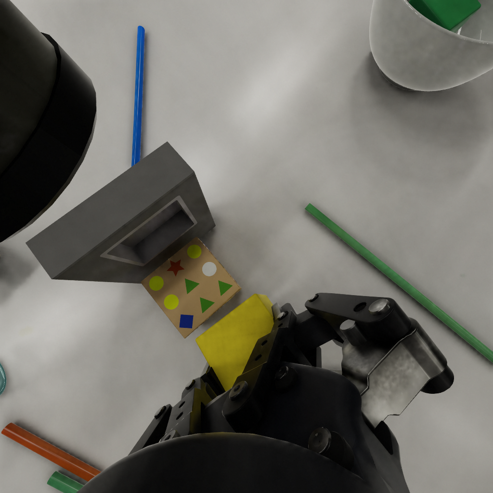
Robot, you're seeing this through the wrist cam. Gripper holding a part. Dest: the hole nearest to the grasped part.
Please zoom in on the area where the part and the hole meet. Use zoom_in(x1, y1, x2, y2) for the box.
zoom_in(90, 160, 320, 390)
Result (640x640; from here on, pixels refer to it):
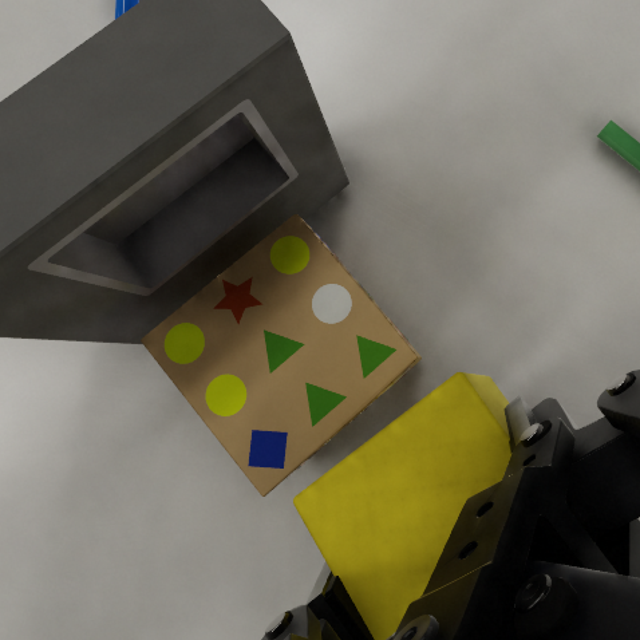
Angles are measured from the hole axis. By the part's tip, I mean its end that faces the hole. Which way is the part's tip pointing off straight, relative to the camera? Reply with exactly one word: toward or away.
away
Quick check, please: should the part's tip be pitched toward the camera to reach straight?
Yes
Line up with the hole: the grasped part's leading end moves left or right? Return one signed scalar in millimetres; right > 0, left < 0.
-6.5
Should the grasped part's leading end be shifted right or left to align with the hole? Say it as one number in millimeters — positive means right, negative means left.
-6.5
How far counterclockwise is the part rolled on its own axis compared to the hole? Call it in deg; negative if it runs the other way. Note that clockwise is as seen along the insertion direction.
9
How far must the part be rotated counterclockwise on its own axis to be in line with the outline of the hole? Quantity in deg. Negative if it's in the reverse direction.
-9
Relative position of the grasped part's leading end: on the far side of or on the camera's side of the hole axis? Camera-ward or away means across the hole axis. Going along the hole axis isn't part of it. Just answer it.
far side
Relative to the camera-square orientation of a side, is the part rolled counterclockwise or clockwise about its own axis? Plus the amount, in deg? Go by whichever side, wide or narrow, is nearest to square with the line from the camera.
counterclockwise, 14°
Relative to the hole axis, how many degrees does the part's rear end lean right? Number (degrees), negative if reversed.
-7
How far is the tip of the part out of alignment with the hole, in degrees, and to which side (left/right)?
7 degrees, right
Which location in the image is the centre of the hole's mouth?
(190, 212)
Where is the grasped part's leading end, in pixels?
(402, 428)
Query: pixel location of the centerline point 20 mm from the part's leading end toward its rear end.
(446, 494)
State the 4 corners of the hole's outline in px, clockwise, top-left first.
(44, 261), (241, 110), (290, 178), (151, 289)
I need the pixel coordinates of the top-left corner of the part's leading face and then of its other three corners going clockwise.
(288, 500), (459, 369), (488, 374), (360, 471)
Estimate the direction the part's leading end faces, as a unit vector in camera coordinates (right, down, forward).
[-0.57, -0.76, 0.31]
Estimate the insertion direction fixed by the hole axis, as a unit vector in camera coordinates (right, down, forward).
[-0.66, -0.74, 0.12]
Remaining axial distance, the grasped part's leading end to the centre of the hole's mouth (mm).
76.0 mm
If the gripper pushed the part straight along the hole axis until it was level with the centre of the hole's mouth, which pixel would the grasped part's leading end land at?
(226, 216)
